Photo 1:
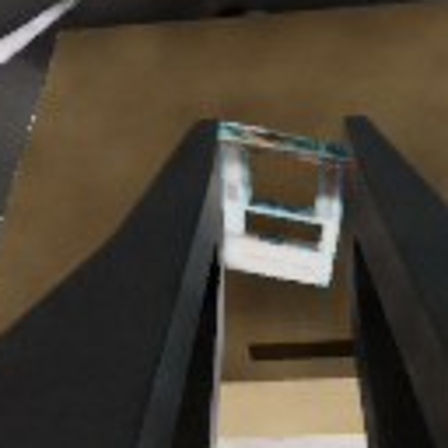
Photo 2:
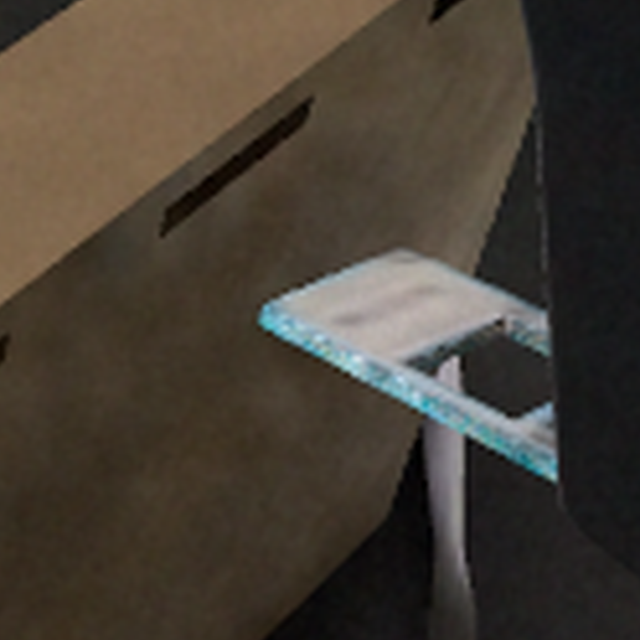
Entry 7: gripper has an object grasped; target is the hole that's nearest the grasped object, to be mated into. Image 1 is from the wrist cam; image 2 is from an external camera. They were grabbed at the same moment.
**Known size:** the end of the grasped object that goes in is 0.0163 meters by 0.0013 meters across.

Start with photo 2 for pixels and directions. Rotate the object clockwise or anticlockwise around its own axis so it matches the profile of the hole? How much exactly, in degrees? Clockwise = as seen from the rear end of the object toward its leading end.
Anticlockwise, 10°
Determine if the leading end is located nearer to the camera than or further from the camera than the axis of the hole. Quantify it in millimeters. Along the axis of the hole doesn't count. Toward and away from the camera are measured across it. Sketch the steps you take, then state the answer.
Photo 2: leading end at (329, 280), hole at (238, 164)
Photo 1: leading end at (276, 273), hole at (305, 350)
Let g be the gap along the axis, d the offset away from photo 2's camera, and s the offset downward in photo 2
s ≈ 3.9 mm
In photo 2 it looks 9.3 mm out along the axis: 0.94 g + 0.34 d = 9.3
In photo 1 it looks -2.4 mm across the axis (right is positive): -0.65 d + 0.76 s = -2.4
Solving: g = 6.9 mm, d = 8.3 mm
Answer: Further, 8.3 mm
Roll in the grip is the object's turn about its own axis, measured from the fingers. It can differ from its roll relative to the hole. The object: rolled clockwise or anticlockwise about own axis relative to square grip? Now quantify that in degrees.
Clockwise, 12°
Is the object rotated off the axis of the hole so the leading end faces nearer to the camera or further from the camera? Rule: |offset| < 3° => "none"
Further
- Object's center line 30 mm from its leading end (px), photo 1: (285, 171)
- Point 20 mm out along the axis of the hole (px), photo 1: (291, 267)
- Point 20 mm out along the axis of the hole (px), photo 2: (504, 308)
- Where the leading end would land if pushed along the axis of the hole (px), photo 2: (244, 233)
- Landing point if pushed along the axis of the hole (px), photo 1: (281, 300)
